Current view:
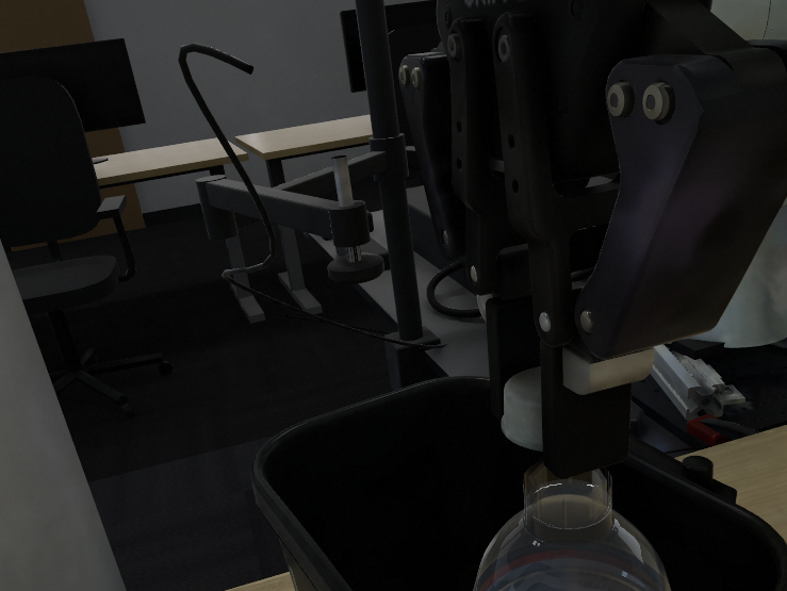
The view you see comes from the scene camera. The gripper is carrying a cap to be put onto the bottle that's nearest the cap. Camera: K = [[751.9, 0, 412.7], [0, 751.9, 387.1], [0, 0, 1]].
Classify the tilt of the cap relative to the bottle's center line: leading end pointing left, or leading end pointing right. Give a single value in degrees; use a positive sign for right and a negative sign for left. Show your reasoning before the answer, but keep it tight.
Leading end at [554, 424]
10 mm back along its center line: [554, 392]
If it were straight, that would be at [553, 392]
The difference has a component of 0.7 px right
At about 3.78 px/mm, that's 0.7 / 3.78 = 0.2 mm
Its top leans asin(0.2 / 10) = 1° that way, so its leading end points left
So: -1
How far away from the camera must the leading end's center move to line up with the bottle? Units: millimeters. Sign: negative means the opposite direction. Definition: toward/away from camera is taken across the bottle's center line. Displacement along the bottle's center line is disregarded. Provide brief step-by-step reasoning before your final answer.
Leading end at [554, 424], bottle at [567, 478]
Gap along the axis ≈ 19.3 mm
Pushed straight on, it lands at [556, 483]
Its miss has a component of 5.2 px closer to the camera
Scale that way ≈ 1.95 px/mm
Offset = 5.2 / 1.95 = 2.7 mm
So: 2.7
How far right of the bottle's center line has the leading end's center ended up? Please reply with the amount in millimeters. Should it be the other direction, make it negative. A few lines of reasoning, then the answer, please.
Leading end at [554, 424], bottle at [567, 478]
Gap along the axis ≈ 19.3 mm
Pushed straight on, it lands at [556, 483]
Its miss has a component of 10.3 px left
Scale that way ≈ 3.55 px/mm
Offset = 10.3 / 3.55 = 2.9 mm
So: -2.9
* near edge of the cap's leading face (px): [555, 452]
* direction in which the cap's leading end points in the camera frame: [0.10, 0.89, 0.44]
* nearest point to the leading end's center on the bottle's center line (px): [565, 419]
